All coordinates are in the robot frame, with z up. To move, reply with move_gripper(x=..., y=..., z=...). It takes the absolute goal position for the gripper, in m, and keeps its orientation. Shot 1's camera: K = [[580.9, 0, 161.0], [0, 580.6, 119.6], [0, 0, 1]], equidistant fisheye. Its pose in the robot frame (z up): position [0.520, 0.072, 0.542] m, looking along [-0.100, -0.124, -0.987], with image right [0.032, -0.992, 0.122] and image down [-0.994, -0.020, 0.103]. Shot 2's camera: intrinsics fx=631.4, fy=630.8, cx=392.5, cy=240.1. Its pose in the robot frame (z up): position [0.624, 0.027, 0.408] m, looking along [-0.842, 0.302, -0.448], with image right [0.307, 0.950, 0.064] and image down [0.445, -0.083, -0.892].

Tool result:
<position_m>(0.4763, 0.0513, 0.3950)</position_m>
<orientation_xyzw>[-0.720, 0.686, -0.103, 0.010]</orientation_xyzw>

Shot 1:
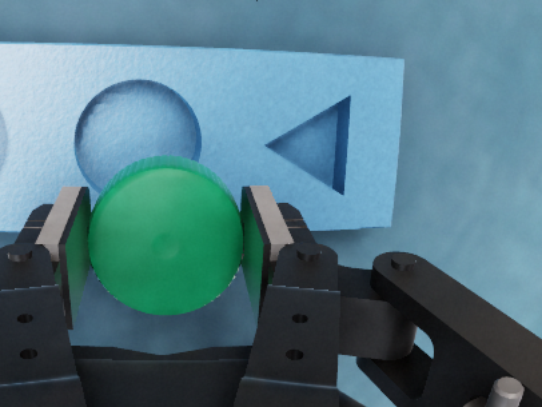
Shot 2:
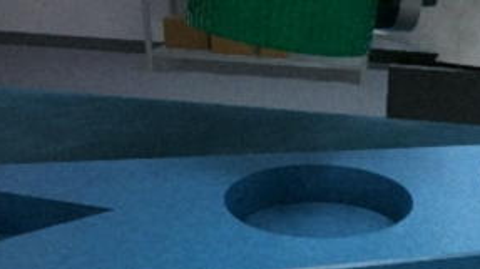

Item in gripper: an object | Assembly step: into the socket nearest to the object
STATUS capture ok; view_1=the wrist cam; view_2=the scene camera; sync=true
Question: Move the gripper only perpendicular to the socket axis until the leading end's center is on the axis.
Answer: move_gripper(x=0.4956, y=0.0569, z=0.3950)
